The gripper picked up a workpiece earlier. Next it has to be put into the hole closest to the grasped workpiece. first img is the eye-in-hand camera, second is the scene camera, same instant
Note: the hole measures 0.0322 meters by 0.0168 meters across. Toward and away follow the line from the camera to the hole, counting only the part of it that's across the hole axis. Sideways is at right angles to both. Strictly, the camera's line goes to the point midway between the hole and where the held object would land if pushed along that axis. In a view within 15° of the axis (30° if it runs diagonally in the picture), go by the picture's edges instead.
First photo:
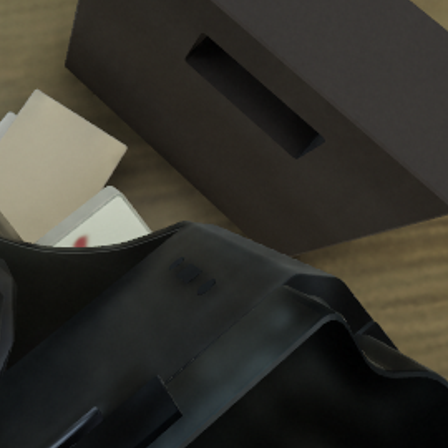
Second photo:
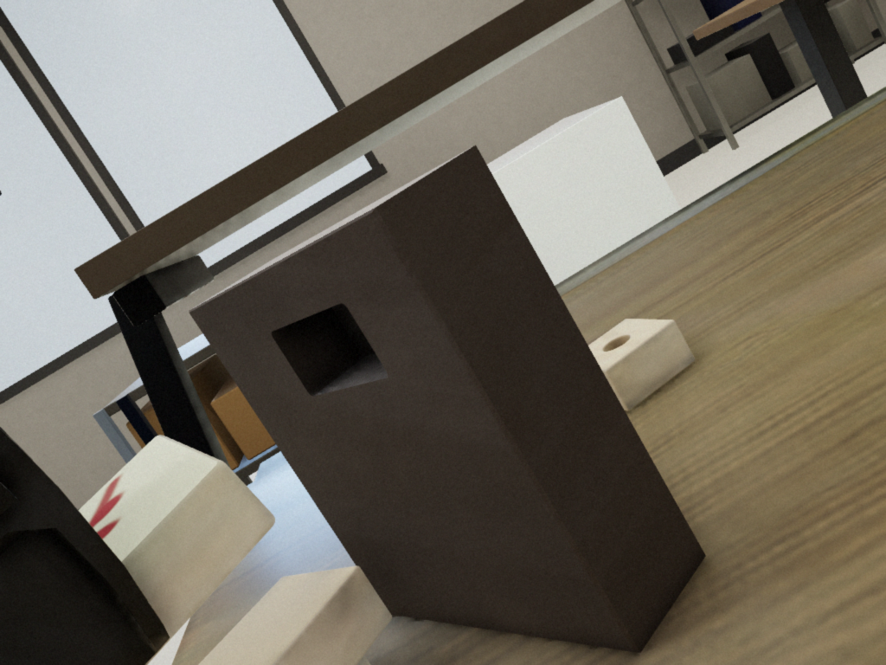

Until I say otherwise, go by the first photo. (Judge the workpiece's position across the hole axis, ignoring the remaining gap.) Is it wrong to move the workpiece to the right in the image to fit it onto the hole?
Yes
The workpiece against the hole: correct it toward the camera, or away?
toward the camera
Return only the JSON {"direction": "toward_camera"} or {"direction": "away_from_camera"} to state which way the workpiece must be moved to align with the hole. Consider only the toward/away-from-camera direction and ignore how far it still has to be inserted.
{"direction": "toward_camera"}
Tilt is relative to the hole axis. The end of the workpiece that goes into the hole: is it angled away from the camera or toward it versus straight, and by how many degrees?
Toward the camera, 11°
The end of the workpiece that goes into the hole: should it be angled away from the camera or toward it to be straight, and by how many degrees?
Away from the camera, 11°
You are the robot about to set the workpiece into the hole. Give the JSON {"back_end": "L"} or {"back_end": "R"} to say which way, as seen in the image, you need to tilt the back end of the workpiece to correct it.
{"back_end": "R"}
